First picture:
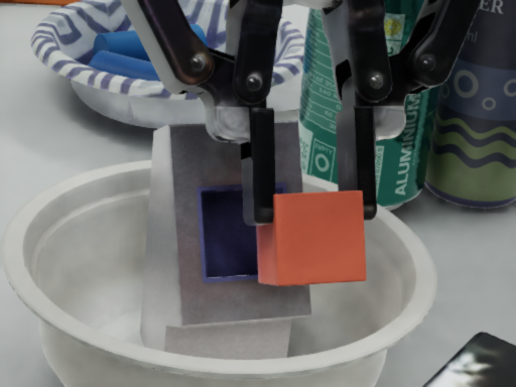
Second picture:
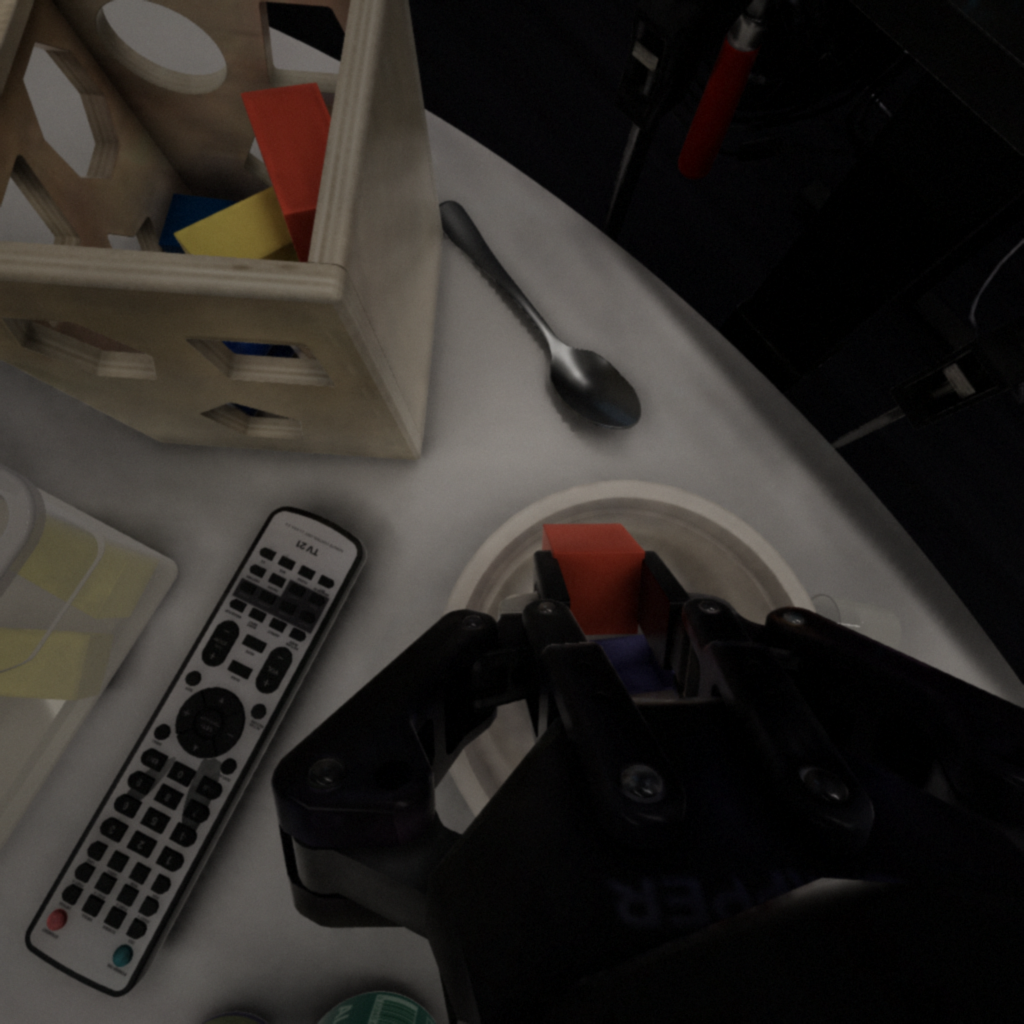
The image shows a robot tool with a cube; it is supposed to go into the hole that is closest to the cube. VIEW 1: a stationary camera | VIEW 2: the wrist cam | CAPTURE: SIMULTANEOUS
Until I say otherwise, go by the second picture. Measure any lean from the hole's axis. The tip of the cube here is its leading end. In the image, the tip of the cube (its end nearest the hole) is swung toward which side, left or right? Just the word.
left

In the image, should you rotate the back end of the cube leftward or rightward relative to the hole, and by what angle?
Leftward, 4°

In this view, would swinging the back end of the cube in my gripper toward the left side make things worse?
No

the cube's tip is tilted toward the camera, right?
yes

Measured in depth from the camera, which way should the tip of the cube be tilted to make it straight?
Away from the camera

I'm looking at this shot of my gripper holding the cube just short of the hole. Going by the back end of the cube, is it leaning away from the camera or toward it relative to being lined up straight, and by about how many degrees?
Away from the camera, 4°

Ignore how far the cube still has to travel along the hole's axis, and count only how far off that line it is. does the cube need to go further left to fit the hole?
no

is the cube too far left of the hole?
yes
